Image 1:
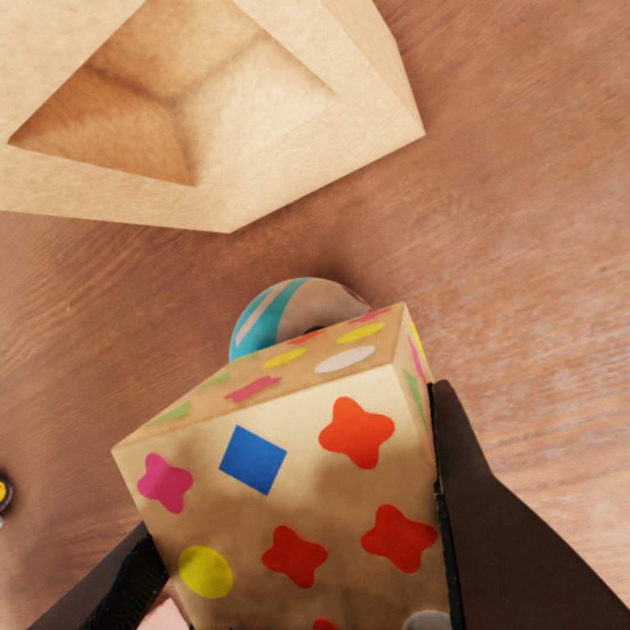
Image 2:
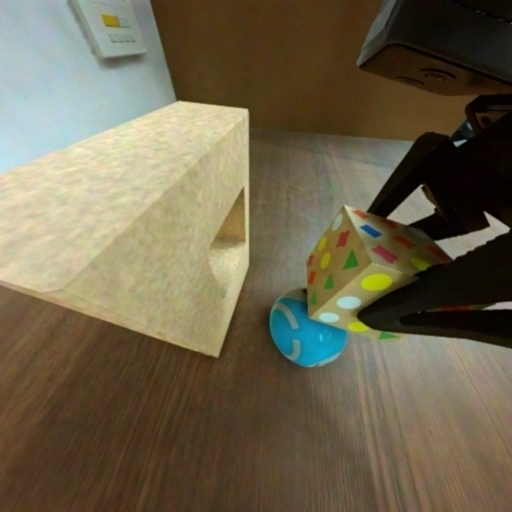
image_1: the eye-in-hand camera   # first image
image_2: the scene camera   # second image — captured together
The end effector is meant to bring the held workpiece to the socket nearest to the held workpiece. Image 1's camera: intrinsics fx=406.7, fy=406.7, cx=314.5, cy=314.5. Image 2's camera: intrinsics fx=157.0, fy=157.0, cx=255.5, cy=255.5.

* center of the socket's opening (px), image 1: [192, 118]
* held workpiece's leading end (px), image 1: [284, 357]
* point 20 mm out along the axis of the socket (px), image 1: [216, 197]
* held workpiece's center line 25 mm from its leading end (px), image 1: [323, 454]
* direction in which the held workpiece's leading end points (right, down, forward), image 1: [-0.36, -0.93, -0.10]
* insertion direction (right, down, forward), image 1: [-0.29, -0.96, 0.03]
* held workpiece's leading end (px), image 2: [325, 260]
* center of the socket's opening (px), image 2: [233, 246]
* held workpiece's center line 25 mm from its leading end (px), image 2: [361, 272]
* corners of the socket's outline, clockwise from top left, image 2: [244, 184], [245, 242], [223, 300], [205, 253]
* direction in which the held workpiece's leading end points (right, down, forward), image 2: [-0.95, -0.30, -0.01]
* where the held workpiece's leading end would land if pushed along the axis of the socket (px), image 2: [235, 241]
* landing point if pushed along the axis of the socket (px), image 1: [208, 108]
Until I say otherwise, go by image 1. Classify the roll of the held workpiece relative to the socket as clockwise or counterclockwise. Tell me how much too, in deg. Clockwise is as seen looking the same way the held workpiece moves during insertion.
clockwise, 11.2°
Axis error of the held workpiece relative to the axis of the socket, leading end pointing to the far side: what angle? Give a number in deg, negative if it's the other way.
-7.1
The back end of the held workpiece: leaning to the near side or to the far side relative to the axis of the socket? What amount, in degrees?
far side, 7.1°
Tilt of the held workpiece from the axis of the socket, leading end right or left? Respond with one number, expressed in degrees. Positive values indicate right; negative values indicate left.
-5.2
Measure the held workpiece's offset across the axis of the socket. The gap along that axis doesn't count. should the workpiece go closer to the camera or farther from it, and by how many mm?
farther from the camera, 2.7 mm
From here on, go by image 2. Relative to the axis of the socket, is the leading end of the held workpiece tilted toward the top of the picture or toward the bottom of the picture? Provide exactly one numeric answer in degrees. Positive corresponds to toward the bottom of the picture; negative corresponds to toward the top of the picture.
-5.3
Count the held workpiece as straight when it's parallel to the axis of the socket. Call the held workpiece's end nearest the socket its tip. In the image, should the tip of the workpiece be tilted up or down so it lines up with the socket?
down
